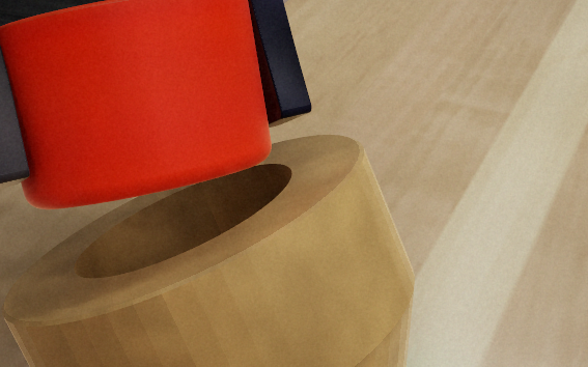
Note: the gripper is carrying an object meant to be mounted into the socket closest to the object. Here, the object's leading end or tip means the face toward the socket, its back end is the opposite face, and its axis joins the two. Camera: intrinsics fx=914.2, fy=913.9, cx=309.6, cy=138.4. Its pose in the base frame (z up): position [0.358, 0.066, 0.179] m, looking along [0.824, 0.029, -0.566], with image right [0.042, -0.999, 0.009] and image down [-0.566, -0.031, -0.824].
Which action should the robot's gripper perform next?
Tilt the object's back end 13° left and 7° closer to the camera, pivoting on its leading end. Move the object 2.7 mm right and 13.9 mm farther from the camera. Then push it straight in.

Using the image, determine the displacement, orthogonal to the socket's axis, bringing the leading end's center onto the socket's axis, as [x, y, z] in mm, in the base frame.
[13.0, 1.4, -5.4]

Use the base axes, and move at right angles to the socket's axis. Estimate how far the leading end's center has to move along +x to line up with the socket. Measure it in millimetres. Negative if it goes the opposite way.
+13.0

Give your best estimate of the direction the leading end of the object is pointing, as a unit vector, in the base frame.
[-0.49, -0.22, -0.84]
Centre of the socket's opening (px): [183, 216]
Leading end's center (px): [154, 183]
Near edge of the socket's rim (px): [198, 245]
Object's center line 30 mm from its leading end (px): [124, 39]
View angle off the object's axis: 85°
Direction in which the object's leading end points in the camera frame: [0.19, 0.98, 0.07]
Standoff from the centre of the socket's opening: 12.6 mm
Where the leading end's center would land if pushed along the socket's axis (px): [179, 236]
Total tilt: 14°
